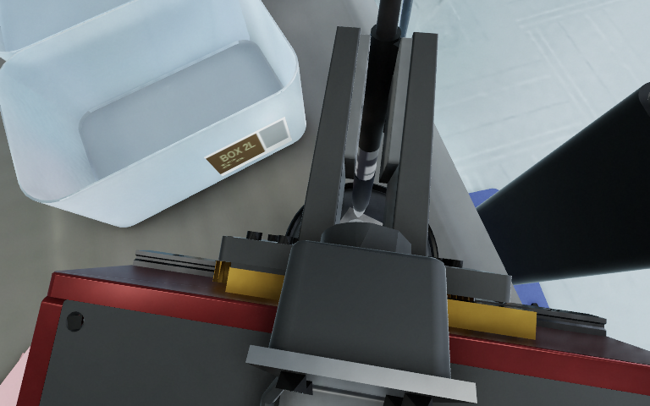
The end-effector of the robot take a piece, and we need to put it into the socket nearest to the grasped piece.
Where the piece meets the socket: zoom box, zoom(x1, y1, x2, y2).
zoom(300, 170, 410, 280)
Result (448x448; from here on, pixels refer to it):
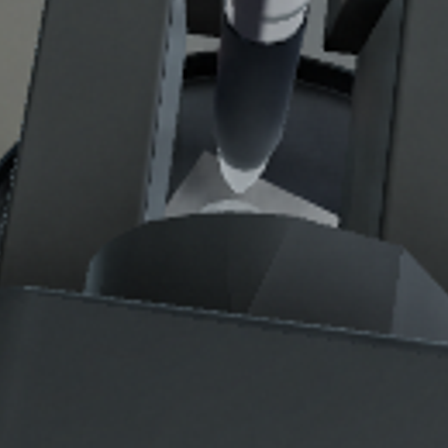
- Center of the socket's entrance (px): [232, 241]
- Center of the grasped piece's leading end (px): [238, 185]
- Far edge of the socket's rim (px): [238, 200]
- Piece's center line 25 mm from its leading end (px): [249, 112]
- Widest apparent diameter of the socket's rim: 98 px
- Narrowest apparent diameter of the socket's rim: 83 px
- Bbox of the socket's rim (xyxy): [184, 200, 280, 283]
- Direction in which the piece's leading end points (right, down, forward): [0.03, 0.46, 0.89]
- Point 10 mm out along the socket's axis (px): [236, 209]
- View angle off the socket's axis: 30°
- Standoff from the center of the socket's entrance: 7.7 mm
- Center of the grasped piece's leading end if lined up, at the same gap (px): [235, 217]
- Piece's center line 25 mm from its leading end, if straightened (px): [251, 93]
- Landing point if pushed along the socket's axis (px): [235, 210]
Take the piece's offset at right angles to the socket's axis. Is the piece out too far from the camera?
Yes
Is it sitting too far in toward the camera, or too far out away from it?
Too far out away from it
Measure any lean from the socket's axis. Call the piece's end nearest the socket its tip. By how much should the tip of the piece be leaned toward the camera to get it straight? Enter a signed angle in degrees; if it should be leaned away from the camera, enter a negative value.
7°
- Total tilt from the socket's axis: 7°
